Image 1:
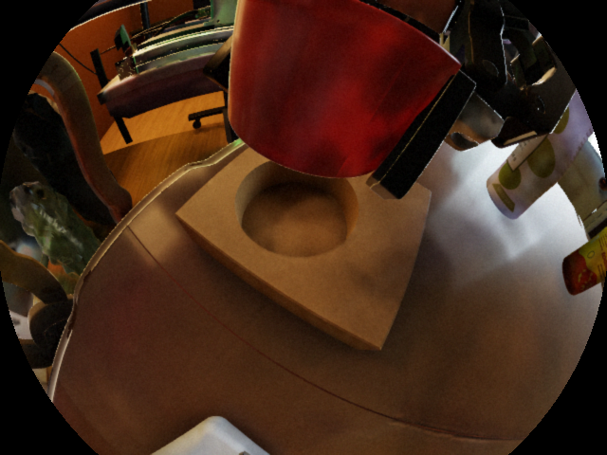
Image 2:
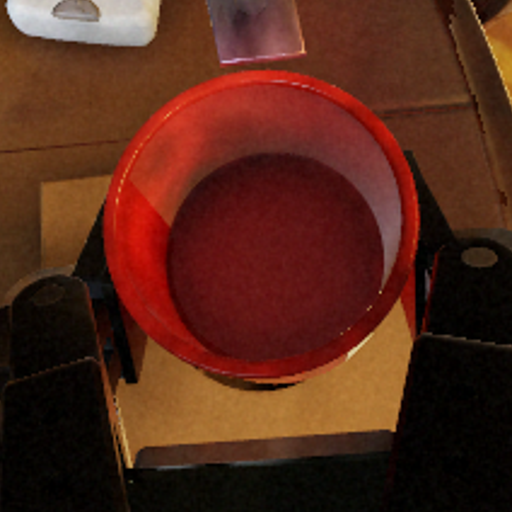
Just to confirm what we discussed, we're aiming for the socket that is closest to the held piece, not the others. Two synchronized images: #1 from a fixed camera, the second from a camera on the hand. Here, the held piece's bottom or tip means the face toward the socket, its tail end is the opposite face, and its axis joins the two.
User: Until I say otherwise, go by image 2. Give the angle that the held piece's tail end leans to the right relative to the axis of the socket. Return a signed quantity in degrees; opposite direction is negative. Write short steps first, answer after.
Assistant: Bottom at (273, 258)
30 mm back along its center line: (259, 218)
If it were straight, that would be at (288, 207)
The difference has a component of 29.1 px to the left
At about 5.87 px/mm, that's 29.1 / 5.87 = 5.0 mm
Its tail end leans asin(5.0 / 30) = 10° that way, so its bottom points to the right
=> -10
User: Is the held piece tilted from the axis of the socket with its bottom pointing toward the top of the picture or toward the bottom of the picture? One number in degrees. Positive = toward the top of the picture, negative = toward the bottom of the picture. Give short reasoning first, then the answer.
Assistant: Bottom at (273, 258)
30 mm back along its center line: (259, 218)
If it were straight, that would be at (288, 207)
The difference has a component of 10.9 px toward the bottom of the picture
At about 5.59 px/mm, that's 10.9 / 5.59 = 1.9 mm
Its tail end leans asin(1.9 / 30) = 4° that way, so its bottom points toward the top of the picture
=> 4
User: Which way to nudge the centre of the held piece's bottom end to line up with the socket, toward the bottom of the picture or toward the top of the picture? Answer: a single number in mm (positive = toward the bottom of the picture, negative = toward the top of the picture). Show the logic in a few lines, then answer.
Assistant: Bottom at (273, 258), socket at (257, 284)
Gap along the axis ≈ 36.3 mm
Pushed straight in, it lands at (261, 298)
Its miss has a component of 13.6 px toward the bottom of the picture
Scale that way ≈ 3.85 px/mm
Offset = 13.6 / 3.85 = 3.5 mm
=> -3.5
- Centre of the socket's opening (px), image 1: (297, 198)
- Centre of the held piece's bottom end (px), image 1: (312, 116)
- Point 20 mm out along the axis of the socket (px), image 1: (302, 162)
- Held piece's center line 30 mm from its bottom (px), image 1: (349, 24)
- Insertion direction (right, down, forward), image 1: [-0.09, 0.50, 0.86]
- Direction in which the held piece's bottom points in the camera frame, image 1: [-0.26, 0.44, 0.86]
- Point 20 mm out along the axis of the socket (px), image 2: (263, 263)
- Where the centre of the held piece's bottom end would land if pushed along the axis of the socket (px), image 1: (301, 192)
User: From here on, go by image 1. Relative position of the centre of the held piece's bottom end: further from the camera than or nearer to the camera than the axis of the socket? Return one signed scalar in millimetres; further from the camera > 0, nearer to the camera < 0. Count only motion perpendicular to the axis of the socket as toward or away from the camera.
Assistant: 3.4
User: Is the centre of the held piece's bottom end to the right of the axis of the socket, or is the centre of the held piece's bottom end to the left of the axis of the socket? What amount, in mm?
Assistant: Right, 1.3 mm
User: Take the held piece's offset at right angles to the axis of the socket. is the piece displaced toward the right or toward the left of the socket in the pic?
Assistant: toward the right
